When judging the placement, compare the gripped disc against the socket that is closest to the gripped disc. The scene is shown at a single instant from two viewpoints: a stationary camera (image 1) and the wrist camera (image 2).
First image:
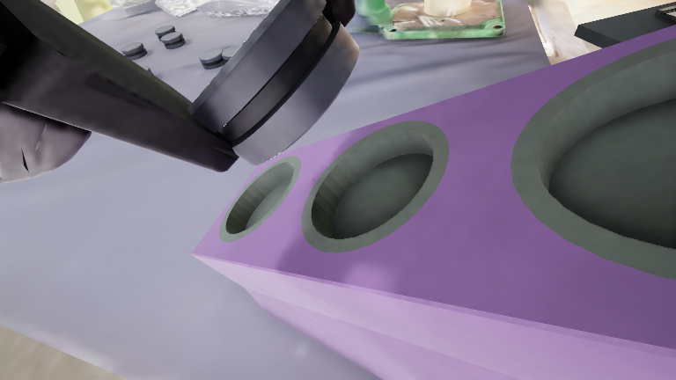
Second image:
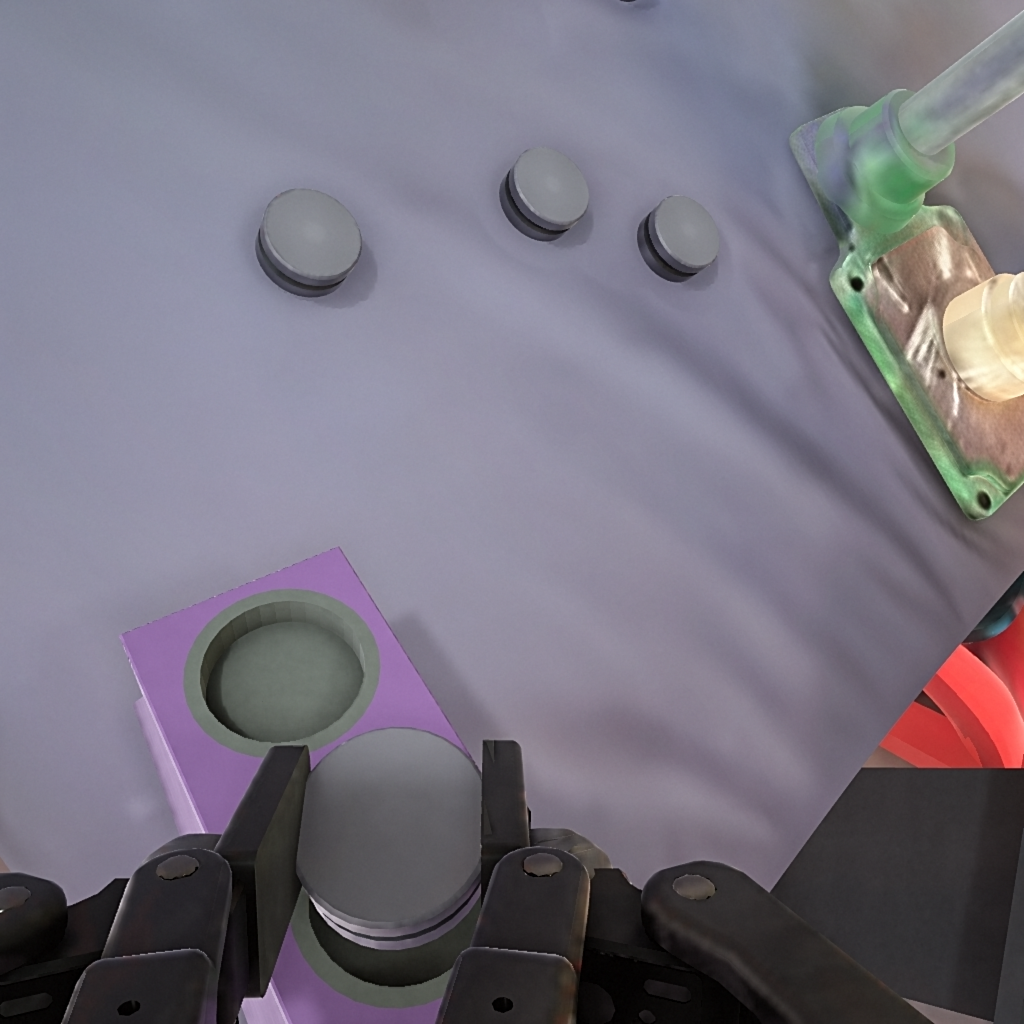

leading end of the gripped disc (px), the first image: [301, 106]
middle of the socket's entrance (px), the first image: [365, 179]
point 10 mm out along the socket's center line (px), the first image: [343, 153]
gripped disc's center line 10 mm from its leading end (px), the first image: [265, 71]
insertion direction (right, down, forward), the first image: [0.59, 0.64, 0.49]
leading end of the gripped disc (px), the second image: [398, 851]
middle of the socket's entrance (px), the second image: [400, 885]
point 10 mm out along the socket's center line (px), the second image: [402, 868]
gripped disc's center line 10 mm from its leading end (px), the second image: [394, 831]
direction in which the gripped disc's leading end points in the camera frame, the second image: [-0.02, 0.63, 0.78]
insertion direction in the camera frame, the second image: [-0.12, 0.63, 0.77]
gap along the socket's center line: 26 mm
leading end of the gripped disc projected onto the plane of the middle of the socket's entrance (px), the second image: [395, 895]
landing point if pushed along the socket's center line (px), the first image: [366, 184]
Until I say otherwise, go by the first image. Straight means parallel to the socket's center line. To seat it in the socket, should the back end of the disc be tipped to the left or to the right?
right
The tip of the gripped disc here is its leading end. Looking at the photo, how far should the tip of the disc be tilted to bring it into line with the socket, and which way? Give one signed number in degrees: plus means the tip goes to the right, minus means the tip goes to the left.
-5.7°
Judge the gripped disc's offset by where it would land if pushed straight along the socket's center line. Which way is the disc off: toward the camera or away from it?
Toward the camera, 2 mm.
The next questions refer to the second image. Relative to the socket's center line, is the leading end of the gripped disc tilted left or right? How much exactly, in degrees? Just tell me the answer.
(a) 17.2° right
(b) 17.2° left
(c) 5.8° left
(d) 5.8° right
d
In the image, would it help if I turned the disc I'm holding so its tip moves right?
No
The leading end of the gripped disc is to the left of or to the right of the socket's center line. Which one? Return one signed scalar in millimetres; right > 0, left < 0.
-1
